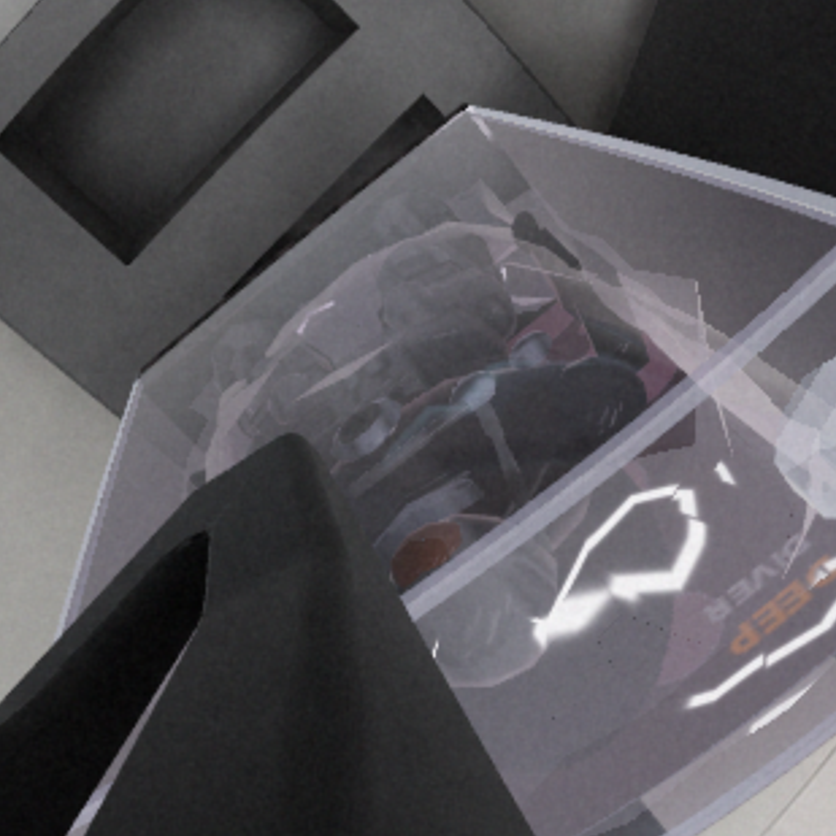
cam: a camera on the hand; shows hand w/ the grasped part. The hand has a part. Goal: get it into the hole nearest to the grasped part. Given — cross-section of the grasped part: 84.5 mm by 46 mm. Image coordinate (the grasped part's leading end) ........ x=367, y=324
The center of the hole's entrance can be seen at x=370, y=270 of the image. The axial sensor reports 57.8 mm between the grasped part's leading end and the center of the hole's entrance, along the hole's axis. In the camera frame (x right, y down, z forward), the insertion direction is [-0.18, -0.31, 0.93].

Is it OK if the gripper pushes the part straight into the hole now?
No. Swing the part's tail end 4 deg right, pivoting on its leading end. Roll it 6 deg counterclockwise, as seen from its tail end. Move the part 1.32 cm right and 0.29 cm toward the bottom of the picture. Then slide it straight in.

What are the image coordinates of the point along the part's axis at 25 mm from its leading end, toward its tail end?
x=387, y=368

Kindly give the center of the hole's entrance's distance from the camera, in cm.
22.4 cm

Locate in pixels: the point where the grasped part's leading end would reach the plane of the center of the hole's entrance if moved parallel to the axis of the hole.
x=322, y=261

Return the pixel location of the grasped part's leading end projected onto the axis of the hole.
x=429, y=334

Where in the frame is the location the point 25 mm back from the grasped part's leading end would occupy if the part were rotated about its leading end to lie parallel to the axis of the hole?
x=397, y=365

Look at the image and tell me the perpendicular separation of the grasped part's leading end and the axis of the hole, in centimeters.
1.35
